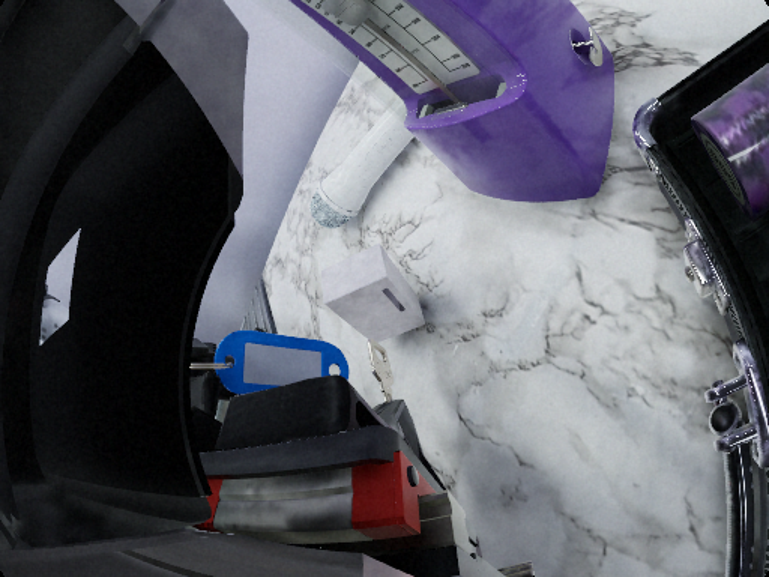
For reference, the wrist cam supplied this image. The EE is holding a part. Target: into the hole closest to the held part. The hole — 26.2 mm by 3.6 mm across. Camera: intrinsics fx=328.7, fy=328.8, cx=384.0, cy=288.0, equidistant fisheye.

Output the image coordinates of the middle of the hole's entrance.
x=394, y=300
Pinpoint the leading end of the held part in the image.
x=376, y=343
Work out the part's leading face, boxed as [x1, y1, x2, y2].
[366, 336, 385, 350]
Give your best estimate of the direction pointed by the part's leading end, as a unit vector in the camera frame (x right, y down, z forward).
[-0.20, -0.82, 0.53]
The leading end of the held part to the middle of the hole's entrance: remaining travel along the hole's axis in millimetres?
24.9 mm
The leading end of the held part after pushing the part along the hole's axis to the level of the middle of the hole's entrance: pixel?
x=368, y=303
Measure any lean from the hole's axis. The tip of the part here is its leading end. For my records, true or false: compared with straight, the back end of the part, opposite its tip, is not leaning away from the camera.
False
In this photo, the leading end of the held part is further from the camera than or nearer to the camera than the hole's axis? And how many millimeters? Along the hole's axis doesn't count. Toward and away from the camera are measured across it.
nearer, 2.3 mm
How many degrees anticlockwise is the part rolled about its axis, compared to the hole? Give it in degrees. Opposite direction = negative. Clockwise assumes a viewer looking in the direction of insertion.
-3
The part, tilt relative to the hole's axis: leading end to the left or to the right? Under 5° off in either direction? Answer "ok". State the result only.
ok
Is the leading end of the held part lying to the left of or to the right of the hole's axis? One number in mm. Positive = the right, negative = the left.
-13.9
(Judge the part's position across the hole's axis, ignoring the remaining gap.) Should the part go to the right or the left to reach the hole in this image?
The right
